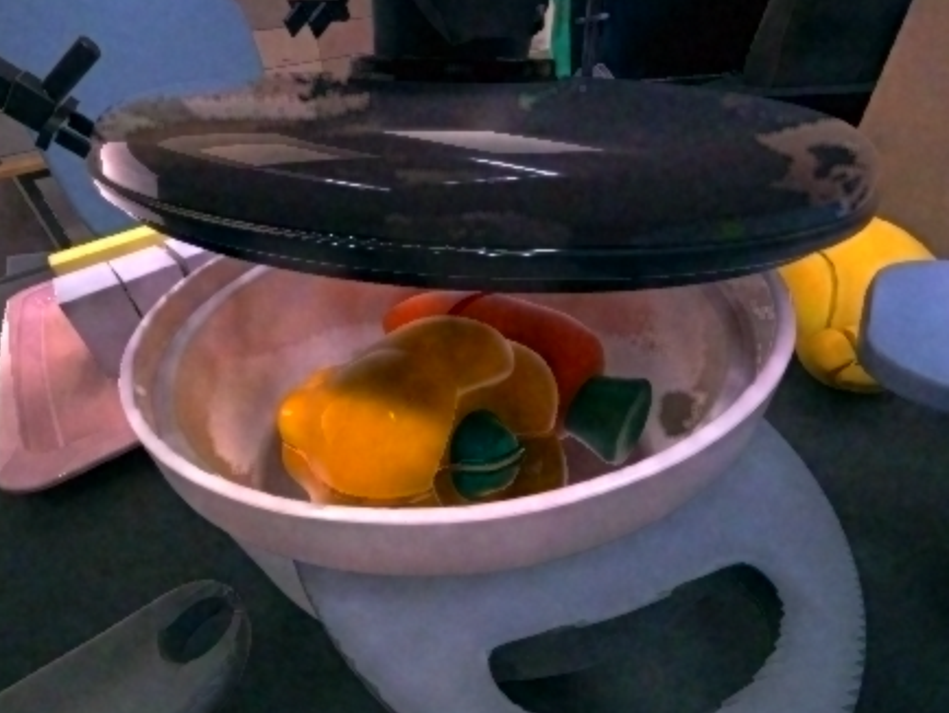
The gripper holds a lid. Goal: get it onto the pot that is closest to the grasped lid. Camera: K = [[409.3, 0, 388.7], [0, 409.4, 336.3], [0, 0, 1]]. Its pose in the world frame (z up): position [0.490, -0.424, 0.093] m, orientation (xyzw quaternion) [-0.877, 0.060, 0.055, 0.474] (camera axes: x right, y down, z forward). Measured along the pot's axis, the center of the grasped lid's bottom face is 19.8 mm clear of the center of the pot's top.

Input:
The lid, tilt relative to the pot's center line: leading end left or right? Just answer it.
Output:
left

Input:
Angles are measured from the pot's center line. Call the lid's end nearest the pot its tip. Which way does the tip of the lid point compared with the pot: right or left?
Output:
Left

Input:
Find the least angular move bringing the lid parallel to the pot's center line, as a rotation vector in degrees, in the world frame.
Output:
[-2, -10, 0]

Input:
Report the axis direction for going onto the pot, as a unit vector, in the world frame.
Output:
[0.00, 0.00, -1.00]

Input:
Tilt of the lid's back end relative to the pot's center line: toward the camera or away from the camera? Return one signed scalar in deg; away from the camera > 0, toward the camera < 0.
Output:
-1

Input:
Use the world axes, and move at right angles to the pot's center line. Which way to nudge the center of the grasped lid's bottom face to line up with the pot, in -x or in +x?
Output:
-x

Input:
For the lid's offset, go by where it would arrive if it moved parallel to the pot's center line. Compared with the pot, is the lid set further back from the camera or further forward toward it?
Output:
Further back

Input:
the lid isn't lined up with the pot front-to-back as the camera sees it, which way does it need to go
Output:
forward, toward the camera

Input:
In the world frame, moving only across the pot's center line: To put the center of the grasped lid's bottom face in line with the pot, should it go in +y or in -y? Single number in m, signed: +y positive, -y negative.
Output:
-0.003
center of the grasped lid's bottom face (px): (447, 151)
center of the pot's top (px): (419, 262)
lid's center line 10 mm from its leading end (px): (453, 89)
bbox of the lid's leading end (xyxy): [111, 114, 840, 294]
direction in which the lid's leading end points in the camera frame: [-0.01, 0.82, 0.57]
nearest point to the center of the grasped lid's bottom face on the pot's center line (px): (407, 162)
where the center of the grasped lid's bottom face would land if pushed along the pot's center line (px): (454, 250)
